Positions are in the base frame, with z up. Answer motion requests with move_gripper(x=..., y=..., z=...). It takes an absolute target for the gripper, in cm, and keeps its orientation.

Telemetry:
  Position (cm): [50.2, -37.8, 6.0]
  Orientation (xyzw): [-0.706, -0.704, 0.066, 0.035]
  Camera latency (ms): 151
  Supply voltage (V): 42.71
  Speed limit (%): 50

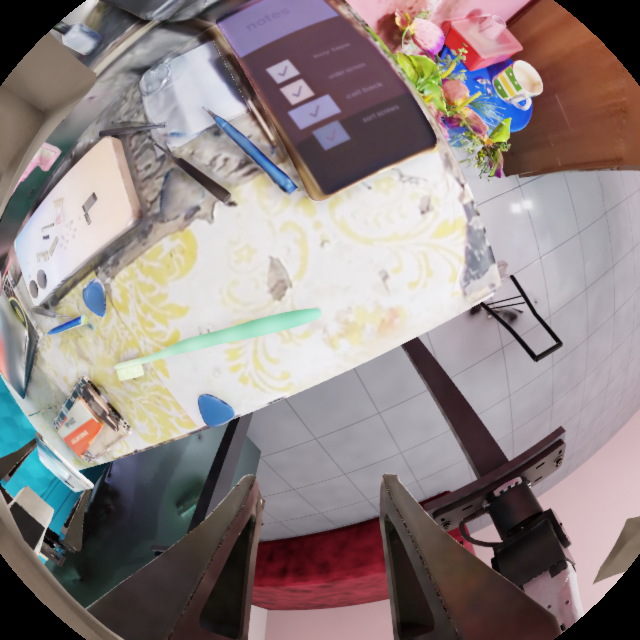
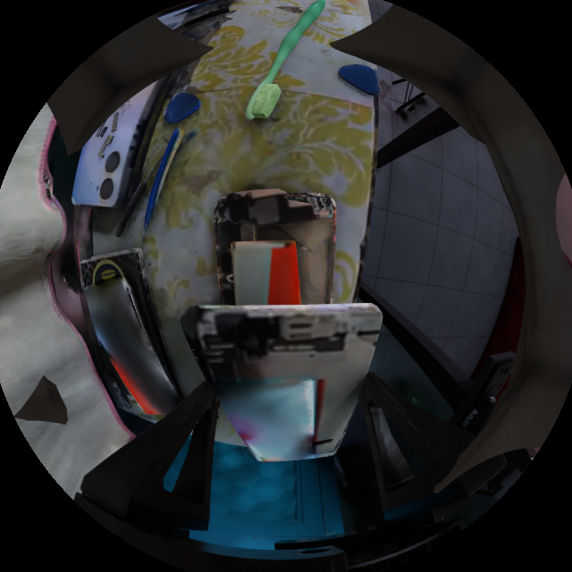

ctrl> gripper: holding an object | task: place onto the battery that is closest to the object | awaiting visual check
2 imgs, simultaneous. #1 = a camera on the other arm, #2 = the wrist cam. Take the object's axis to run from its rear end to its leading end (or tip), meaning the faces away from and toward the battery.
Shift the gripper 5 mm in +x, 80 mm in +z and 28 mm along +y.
move_gripper(x=50.7, y=-35.0, z=14.0)
